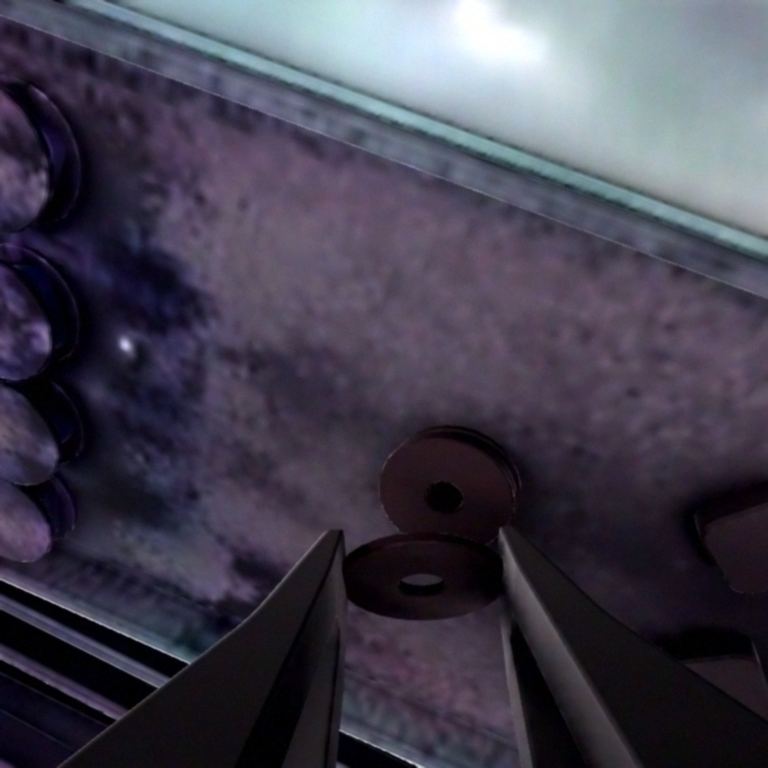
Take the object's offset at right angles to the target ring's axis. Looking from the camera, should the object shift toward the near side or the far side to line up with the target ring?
Far side
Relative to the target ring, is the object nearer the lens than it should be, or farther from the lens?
Nearer
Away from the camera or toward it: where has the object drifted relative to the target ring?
Toward it
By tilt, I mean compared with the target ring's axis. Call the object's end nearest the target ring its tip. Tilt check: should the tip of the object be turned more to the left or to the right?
right
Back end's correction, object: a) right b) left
b
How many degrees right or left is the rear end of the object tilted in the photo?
16° right.
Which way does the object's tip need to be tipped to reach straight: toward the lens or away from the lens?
Away from the lens, by 18°.
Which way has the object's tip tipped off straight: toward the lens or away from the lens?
Toward the lens, by 18°.
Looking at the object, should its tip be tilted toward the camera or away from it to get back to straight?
away
